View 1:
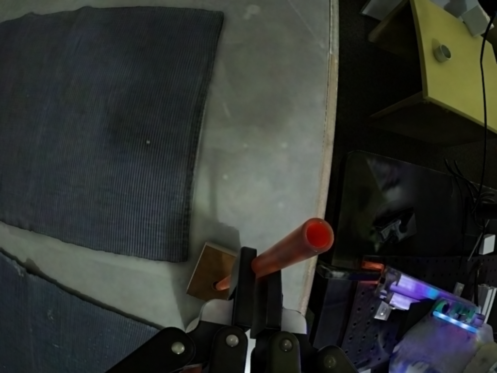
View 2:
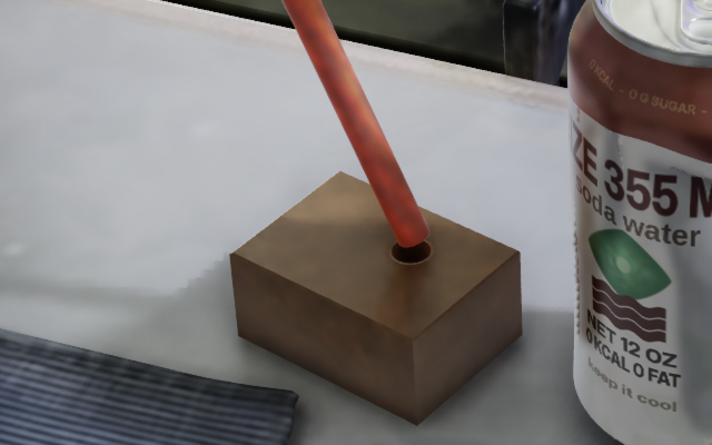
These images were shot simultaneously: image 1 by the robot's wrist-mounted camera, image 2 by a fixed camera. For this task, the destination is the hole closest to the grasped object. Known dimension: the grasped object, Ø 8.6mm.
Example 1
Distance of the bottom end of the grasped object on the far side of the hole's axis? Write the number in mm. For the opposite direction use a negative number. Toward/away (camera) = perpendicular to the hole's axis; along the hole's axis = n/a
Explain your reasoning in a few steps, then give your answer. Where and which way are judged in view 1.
View 1: leading end at (219, 286), hole at (217, 285)
View 2: leading end at (415, 238), hole at (411, 250)
Let g be the gap along the axis, d the offset away from view 1's camera, and s the offset to the right in view 1
s ≈ 2.9 mm
In view 1 it looks 0.9 mm out along the axis: 0.35 g + 0.94 d - 0.01 s = 0.9
In view 2 it looks 3.0 mm out along the axis: 0.79 g - 0.18 d + 0.59 s = 3.0
Solving: g = 1.7 mm, d = 0.4 mm
Answer: 0.4

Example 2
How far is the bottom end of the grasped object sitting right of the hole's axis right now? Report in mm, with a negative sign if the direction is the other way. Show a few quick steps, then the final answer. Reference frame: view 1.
Leading end at (219, 286), hole at (217, 285)
Gap along the axis ≈ 1.7 mm
Pushed straight in, it lands at (219, 285)
Its miss has a component of 2.7 px right
Scale that way ≈ 0.93 px/mm
Offset = 2.7 / 0.93 = 2.9 mm
Answer: 2.9

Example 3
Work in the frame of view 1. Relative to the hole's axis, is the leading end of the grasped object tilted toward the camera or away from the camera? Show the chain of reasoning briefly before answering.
Leading end at (219, 286)
50 mm back along its center line: (225, 283)
If it were straight, that would be at (220, 306)
The difference has a component of 20.3 px toward the camera
At about 1.02 px/mm, that's 20.3 / 1.02 = 19.9 mm
Its rear end leans asin(19.9 / 50) = 23° that way, so its leading end points away from the camera
Answer: Away

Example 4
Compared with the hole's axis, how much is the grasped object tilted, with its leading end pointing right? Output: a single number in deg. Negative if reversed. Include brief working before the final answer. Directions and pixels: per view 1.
Leading end at (219, 286)
50 mm back along its center line: (225, 283)
If it were straight, that would be at (220, 306)
The difference has a component of 5.5 px right
At about 1.14 px/mm, that's 5.5 / 1.14 = 4.8 mm
Its rear end leans asin(4.8 / 50) = 6° that way, so its leading end points left
Answer: -6
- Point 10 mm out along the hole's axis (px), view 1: (217, 289)
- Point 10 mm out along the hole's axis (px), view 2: (409, 219)
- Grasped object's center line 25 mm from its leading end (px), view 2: (375, 156)
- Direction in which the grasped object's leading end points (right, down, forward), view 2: [0.40, 0.83, 0.38]
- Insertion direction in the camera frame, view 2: [0.06, 0.79, 0.61]
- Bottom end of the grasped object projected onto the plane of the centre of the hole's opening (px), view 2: (415, 244)

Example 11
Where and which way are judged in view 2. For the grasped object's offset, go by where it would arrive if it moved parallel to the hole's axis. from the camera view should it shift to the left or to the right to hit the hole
to the left
